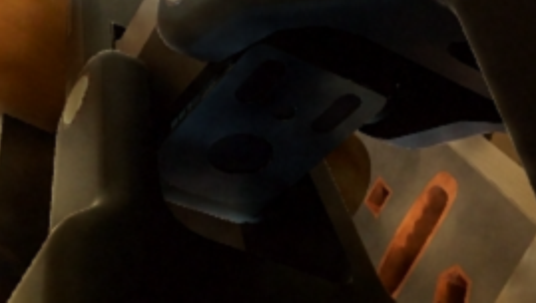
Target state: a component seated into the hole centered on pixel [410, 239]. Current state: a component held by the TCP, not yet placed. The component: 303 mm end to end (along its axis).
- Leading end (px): [351, 199]
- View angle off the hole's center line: 52°
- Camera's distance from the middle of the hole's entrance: 15.5 cm
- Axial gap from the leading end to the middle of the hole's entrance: 20.2 mm
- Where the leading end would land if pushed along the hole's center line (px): [437, 237]
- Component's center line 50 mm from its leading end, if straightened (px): [102, 88]
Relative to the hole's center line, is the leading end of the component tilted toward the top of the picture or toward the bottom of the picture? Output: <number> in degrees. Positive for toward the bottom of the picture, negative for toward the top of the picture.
+1
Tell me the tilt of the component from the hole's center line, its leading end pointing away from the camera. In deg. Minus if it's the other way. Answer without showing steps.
0
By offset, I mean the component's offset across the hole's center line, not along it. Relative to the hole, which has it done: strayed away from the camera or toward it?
toward
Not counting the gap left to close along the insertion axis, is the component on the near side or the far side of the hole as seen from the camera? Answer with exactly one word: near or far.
near
